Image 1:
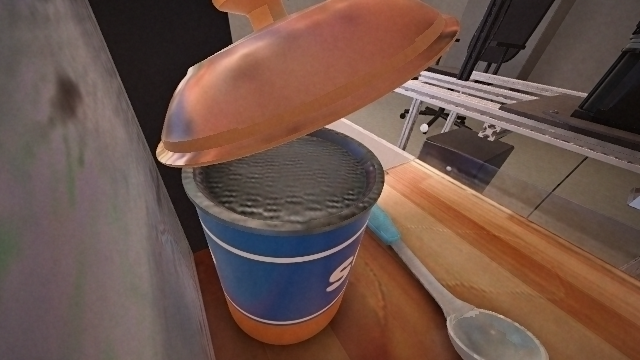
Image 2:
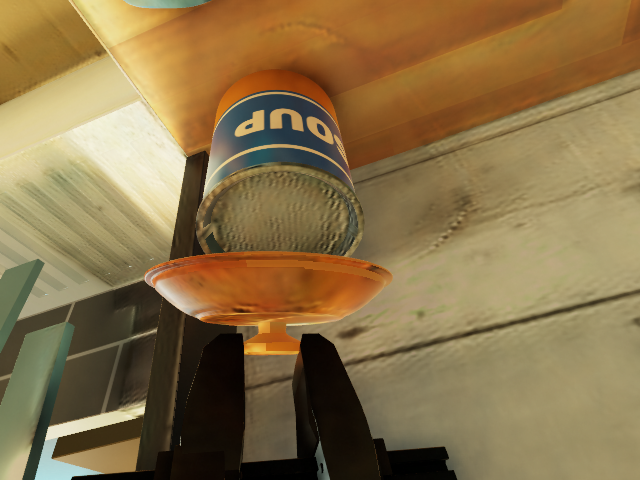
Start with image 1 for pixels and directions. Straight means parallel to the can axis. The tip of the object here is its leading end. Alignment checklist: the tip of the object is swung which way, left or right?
right
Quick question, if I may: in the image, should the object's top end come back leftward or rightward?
It should come back 26° rightward.
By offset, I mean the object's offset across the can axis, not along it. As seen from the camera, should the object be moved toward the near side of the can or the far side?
near
